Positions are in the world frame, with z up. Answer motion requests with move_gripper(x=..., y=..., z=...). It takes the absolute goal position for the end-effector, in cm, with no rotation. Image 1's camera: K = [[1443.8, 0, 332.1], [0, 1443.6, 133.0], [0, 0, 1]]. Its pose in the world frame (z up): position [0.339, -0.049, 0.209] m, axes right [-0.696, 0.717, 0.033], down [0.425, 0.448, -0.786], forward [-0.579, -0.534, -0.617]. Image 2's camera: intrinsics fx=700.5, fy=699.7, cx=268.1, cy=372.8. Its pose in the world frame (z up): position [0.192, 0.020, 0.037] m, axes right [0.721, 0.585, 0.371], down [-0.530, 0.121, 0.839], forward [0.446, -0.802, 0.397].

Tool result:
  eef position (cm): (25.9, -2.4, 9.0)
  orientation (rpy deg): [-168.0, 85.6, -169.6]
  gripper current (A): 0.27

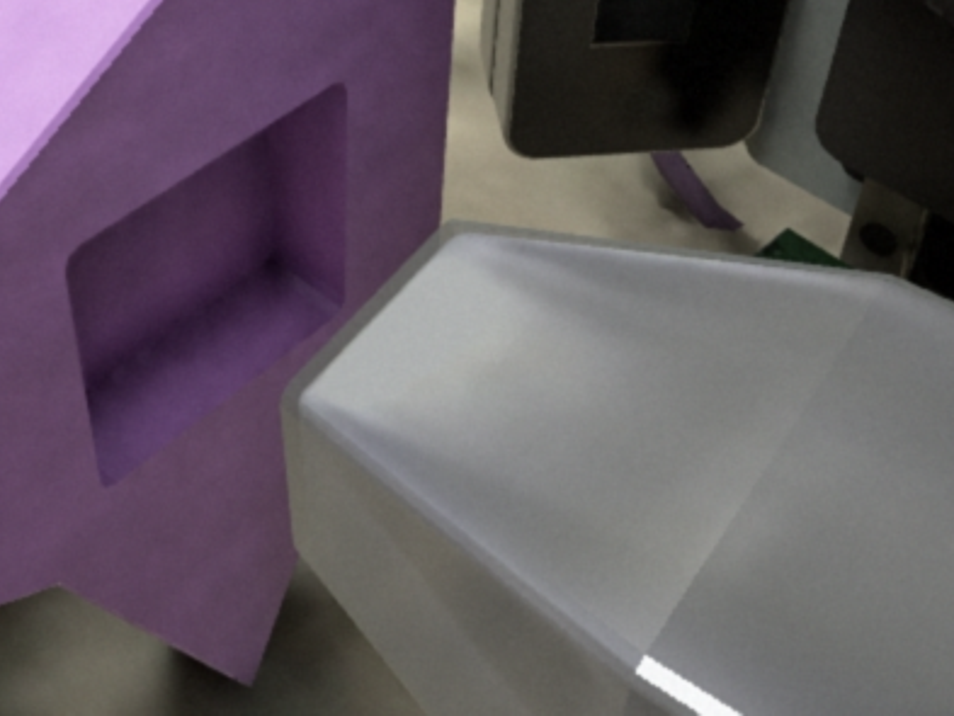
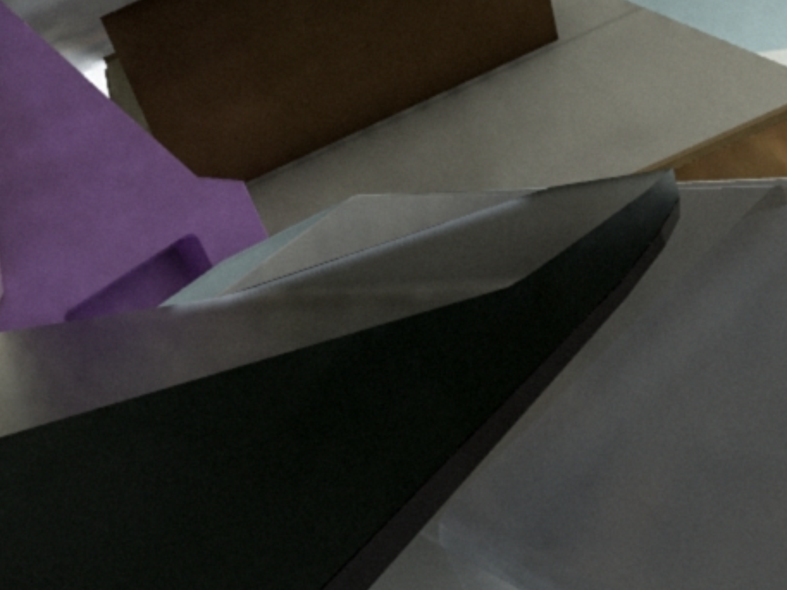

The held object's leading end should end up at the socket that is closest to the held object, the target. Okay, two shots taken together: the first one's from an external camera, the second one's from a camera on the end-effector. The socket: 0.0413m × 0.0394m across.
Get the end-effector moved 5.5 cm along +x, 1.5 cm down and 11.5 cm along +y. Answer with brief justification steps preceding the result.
Now at (25.9, -2.4, 9.0)
Move by (5.5, 11.5, -1.5)
x: 25.9 + 5.5 = 31.4
y: -2.4 + 11.5 = 9.1
z: 9.0 - 1.5 = 7.5
So: move_gripper(x=31.4, y=9.1, z=7.5)
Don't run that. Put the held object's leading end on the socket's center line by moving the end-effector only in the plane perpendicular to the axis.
move_gripper(x=26.1, y=-2.4, z=9.1)
